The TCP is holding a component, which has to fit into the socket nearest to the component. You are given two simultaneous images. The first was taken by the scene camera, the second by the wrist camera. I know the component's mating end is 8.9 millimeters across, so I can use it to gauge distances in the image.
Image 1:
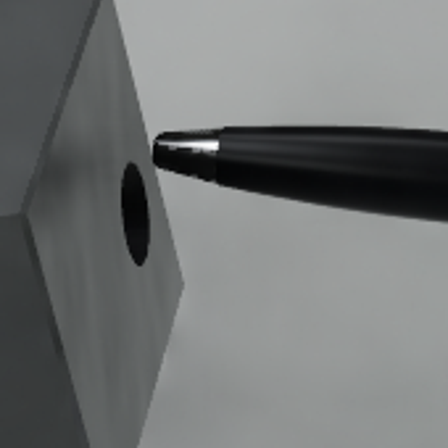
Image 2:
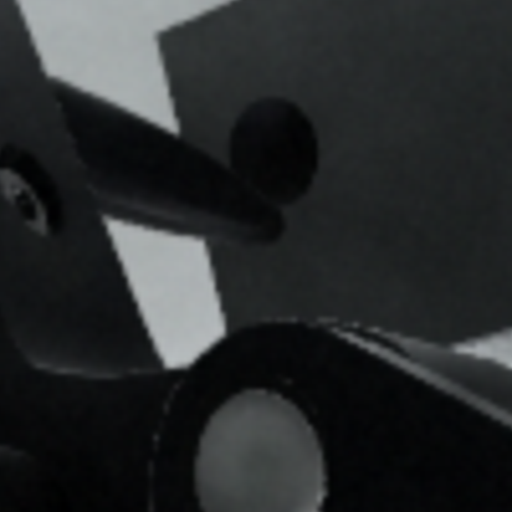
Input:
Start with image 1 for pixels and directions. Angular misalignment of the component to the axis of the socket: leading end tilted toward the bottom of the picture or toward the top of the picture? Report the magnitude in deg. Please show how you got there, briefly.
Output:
Leading end at (154, 149)
20 mm back along its center line: (355, 168)
If it were straight, that would be at (354, 130)
The difference has a component of 38.0 px toward the bottom of the picture
At about 10.36 px/mm, that's 38.0 / 10.36 = 3.7 mm
Its tail end leans asin(3.7 / 20) = 11° that way, so its leading end points toward the top of the picture
Final answer: up, 11 deg
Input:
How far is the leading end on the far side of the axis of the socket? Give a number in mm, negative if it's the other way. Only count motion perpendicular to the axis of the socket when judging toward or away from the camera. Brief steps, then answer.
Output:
Image 1: leading end at (154, 149), socket at (135, 213)
Image 2: leading end at (271, 225), socket at (272, 151)
Let g be the gap along the axis, d the offset away from image 1's camera, and s the offset downward in image 1
s ≈ -6.1 mm
In image 1 it looks 2.4 mm out along the axis: 0.97 g + 0.26 d = 2.4
In image 2 it looks -0.1 mm out along the axis: 0.53 g + 0.83 d - 0.16 s = -0.1
Solving: g = 3.4 mm, d = -3.5 mm
Final answer: -3.5
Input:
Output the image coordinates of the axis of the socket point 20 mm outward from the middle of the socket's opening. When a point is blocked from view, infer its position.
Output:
(333, 196)
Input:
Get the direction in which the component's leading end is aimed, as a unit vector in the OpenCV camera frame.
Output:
[-0.95, -0.10, 0.29]
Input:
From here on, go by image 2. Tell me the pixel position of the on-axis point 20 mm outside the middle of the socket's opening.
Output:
(153, 142)
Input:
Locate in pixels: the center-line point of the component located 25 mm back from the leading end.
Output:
(125, 166)
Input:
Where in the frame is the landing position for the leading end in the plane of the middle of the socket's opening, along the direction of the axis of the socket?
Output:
(290, 225)
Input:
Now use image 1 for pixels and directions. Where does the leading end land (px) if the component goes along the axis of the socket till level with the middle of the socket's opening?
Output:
(120, 153)
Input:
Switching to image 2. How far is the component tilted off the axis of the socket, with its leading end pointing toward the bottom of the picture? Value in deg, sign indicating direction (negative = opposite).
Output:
10
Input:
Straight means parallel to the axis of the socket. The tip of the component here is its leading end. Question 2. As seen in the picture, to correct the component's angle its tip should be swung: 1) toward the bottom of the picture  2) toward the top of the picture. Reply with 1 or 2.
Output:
2
